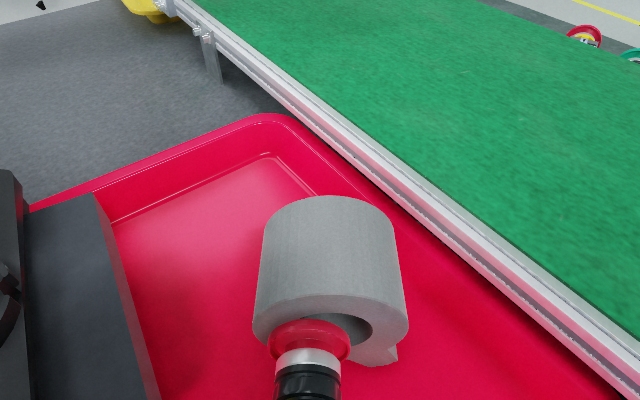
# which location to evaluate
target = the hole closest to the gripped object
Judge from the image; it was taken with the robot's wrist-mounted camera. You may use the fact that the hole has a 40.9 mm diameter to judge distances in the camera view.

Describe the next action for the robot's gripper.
Swing the gripped object's rear end 6° farther from the camera, pivoting on its leading end. Move the gripped object 10 mm right and 2 mm closer to the camera. Then guide it straight in.
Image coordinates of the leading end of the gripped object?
(309, 335)
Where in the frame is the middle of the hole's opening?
(330, 332)
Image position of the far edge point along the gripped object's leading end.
(309, 353)
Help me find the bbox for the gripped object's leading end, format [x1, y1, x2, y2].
[273, 315, 346, 353]
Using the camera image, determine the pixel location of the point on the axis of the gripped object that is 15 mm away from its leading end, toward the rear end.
(308, 366)
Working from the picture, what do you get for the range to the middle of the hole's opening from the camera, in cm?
19.6 cm
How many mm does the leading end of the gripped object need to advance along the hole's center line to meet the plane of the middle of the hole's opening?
1 mm
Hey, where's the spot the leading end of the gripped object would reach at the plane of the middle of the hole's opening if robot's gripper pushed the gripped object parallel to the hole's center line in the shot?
(309, 333)
